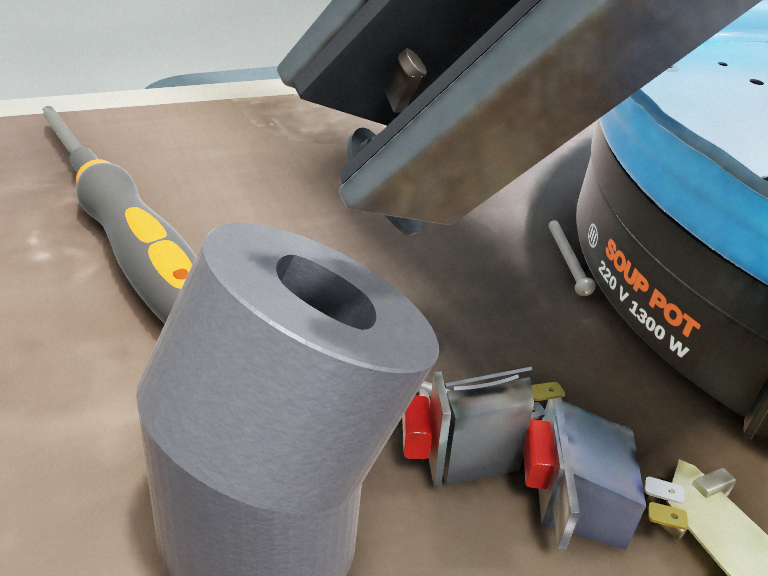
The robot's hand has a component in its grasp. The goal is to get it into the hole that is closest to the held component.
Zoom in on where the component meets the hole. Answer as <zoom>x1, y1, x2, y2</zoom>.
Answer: <zoom>190, 80, 540, 430</zoom>
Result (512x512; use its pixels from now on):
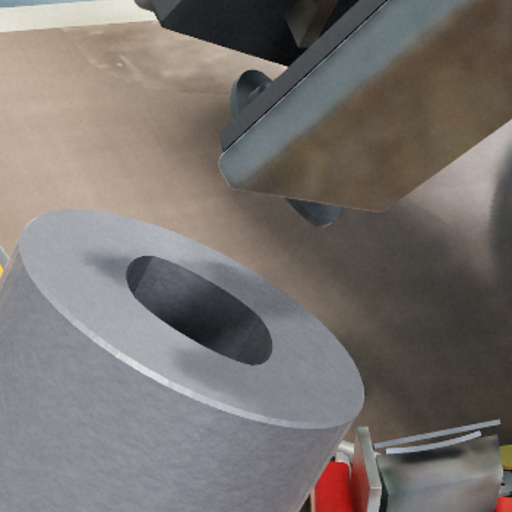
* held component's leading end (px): (284,148)
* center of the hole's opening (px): (200,307)
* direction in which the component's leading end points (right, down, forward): [-0.75, 0.51, 0.43]
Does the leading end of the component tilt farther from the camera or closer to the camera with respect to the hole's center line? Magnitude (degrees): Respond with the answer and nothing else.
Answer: farther, 11°
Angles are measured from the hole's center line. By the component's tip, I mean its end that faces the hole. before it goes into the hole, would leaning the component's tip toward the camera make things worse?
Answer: no
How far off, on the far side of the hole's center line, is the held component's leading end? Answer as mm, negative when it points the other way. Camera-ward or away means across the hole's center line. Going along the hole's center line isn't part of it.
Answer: 0.3
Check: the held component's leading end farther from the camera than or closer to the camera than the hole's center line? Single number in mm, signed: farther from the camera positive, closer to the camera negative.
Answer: 0.3
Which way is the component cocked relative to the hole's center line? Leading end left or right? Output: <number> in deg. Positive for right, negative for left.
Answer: -23
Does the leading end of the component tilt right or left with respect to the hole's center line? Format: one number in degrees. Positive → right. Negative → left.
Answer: -23
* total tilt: 25°
